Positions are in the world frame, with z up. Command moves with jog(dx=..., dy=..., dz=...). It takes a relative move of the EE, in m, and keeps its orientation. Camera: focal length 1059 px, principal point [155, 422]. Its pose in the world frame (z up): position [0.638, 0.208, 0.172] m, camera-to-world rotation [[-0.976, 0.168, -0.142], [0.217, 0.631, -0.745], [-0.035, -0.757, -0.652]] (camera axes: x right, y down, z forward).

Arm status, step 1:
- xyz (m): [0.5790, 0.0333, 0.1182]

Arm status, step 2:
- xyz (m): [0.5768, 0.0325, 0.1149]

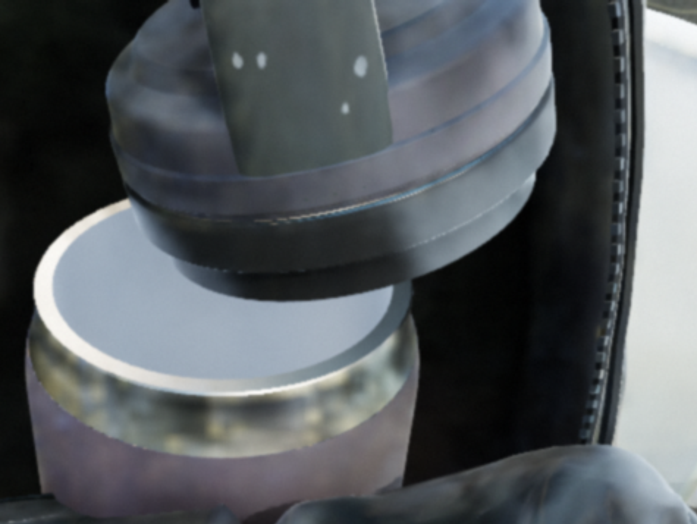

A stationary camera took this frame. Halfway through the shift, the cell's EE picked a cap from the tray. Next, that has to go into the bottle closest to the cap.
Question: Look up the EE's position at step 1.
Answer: [0.5790, 0.0333, 0.1182]
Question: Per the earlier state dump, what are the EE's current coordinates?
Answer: [0.5768, 0.0325, 0.1149]
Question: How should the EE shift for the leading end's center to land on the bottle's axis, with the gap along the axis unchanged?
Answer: jog(dx=0.0206, dy=-0.0107, dz=0.0000)
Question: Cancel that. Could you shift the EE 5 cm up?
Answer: jog(dx=0.0000, dy=0.0000, dz=0.0500)
